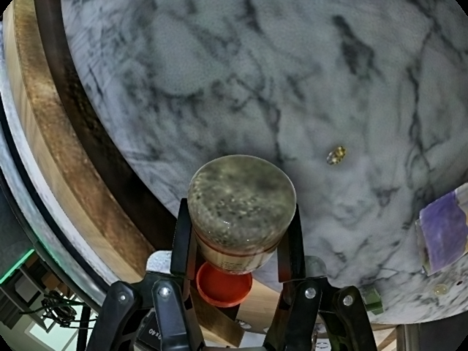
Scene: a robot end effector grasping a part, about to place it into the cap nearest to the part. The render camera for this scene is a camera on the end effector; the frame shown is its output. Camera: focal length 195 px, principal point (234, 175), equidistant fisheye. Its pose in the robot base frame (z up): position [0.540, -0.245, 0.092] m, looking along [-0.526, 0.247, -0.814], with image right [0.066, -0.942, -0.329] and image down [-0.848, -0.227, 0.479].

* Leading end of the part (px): (235, 244)
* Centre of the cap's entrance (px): (224, 278)
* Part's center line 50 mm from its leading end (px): (243, 190)
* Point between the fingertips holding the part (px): (238, 206)
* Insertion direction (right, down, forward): [-0.06, 0.84, 0.53]
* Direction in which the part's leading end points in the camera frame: [-0.06, 0.71, 0.70]
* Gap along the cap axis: 0.0435 m
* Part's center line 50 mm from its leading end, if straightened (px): (242, 174)
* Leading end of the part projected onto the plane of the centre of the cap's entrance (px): (231, 277)

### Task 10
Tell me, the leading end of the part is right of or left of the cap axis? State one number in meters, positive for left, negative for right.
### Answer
-0.0052

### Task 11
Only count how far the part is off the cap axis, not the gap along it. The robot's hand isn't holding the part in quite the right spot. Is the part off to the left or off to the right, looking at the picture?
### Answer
It's off to the right.

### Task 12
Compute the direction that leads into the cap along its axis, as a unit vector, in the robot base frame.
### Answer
[-1.00, 0.00, -0.01]

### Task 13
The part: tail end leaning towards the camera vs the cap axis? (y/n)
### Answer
Yes

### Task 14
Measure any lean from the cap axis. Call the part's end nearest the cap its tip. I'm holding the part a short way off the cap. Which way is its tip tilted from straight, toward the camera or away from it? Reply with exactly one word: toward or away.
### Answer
away

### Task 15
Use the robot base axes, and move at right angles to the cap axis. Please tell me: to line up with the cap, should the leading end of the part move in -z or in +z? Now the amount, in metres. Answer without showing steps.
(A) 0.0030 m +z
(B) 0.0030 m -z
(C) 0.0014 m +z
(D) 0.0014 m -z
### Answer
A

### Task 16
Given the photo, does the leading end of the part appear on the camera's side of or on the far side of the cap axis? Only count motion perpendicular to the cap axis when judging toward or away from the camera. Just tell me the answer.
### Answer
Far side

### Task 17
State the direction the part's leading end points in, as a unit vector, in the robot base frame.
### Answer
[-0.98, 0.07, -0.21]
